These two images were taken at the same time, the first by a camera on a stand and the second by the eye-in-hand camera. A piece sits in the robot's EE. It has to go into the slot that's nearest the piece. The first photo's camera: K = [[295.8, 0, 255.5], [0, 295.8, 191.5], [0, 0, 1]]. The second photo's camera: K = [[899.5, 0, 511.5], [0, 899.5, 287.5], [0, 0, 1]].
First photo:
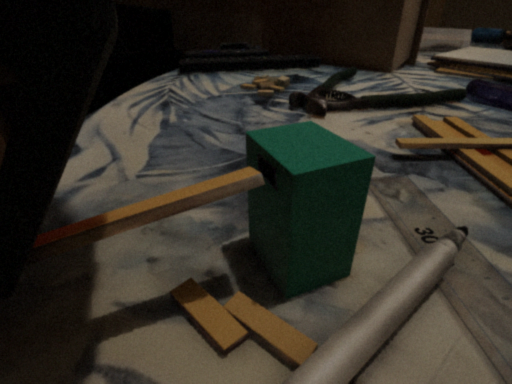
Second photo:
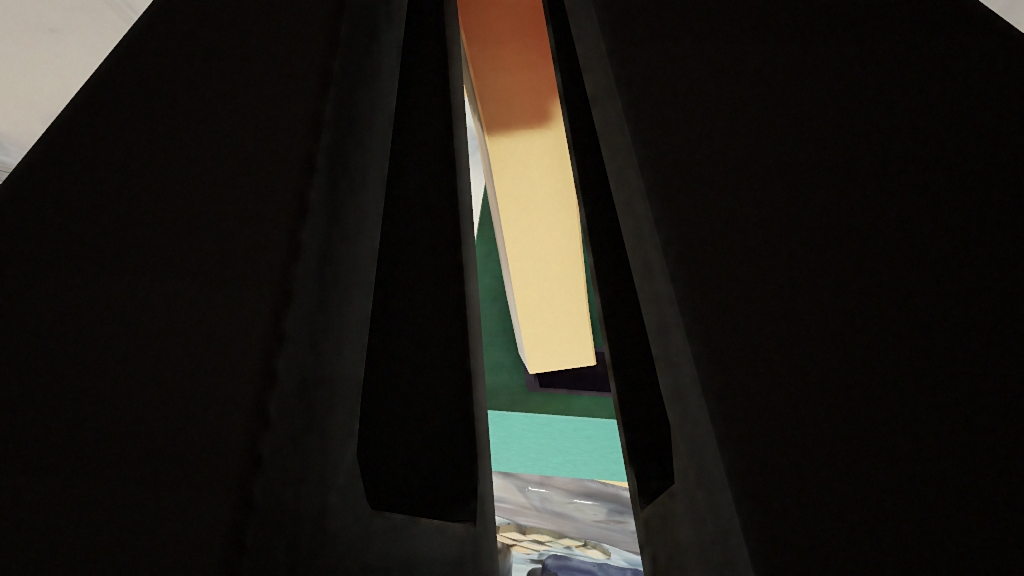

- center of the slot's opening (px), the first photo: (267, 171)
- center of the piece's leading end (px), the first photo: (257, 174)
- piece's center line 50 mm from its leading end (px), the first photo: (105, 225)
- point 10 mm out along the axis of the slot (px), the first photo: (240, 176)
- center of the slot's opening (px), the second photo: (571, 369)
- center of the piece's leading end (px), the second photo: (557, 359)
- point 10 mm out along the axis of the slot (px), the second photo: (566, 341)
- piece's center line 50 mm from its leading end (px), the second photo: (512, 114)
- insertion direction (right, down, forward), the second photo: [0.13, 0.48, 0.87]
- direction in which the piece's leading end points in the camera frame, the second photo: [0.13, 0.57, 0.81]
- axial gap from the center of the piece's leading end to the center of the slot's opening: 4.5 mm
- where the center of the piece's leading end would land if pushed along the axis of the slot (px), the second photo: (559, 371)
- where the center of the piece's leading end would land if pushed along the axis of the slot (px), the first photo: (269, 172)
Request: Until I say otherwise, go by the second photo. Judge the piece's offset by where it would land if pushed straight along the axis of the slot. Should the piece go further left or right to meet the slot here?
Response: right
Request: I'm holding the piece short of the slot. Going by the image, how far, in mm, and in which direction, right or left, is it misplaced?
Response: 1.8 mm, left
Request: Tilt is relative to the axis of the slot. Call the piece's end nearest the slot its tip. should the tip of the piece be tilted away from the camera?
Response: yes
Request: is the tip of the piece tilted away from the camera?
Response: no
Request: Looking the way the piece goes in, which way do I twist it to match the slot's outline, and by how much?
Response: Clockwise, 12°
